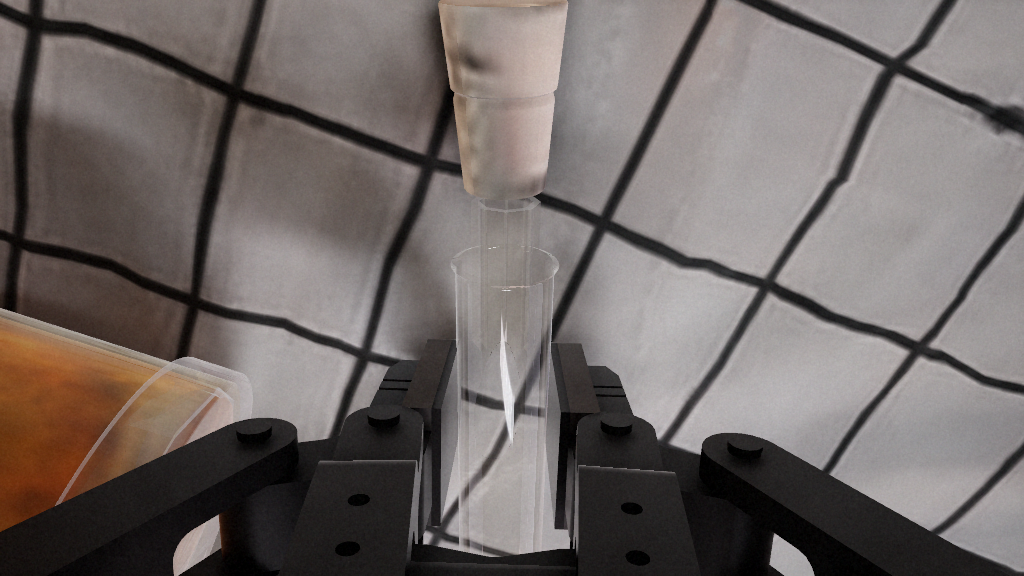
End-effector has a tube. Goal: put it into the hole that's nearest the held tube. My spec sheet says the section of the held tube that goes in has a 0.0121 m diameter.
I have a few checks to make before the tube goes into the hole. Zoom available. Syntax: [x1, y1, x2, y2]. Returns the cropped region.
[380, 100, 640, 360]
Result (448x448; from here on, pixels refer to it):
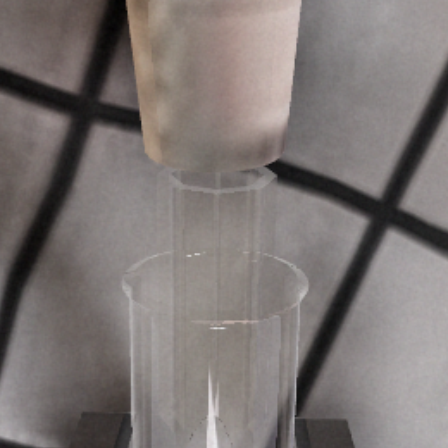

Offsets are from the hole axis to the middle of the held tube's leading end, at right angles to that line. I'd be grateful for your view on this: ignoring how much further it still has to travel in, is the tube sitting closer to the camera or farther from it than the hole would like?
farther

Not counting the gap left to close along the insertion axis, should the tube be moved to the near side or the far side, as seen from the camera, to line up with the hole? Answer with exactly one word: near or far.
near

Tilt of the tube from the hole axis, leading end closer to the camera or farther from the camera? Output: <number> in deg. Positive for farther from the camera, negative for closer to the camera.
+1

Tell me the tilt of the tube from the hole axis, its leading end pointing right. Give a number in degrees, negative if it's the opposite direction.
+1

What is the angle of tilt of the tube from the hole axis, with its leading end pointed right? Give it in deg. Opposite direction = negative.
+1
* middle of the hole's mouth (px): (214, 151)
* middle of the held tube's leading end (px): (217, 174)
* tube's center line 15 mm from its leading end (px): (215, 301)
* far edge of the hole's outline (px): (214, 132)
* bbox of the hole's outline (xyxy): [152, 132, 276, 171]
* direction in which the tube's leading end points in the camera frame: [0.02, -0.91, -0.42]
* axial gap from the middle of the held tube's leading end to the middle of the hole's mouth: 3.2 mm
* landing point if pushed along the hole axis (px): (216, 146)
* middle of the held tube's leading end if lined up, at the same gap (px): (215, 179)
